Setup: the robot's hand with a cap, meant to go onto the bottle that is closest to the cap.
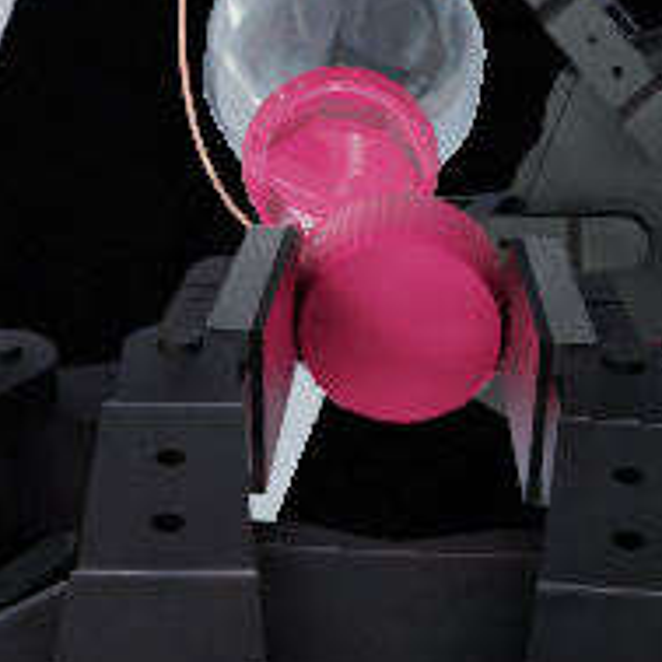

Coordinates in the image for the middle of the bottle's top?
[340, 198]
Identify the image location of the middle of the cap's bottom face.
[402, 289]
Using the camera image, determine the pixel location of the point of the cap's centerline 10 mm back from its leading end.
[401, 317]
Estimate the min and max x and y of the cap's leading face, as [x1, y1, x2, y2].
[299, 192, 504, 378]
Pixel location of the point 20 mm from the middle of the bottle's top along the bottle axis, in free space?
[339, 249]
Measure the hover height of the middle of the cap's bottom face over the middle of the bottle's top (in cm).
0.4
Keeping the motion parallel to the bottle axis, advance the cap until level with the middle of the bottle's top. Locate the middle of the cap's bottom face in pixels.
[400, 278]
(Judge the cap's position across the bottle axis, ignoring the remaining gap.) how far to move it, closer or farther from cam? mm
closer, 14 mm
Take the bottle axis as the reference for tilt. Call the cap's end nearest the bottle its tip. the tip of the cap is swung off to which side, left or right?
right
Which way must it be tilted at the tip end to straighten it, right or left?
left
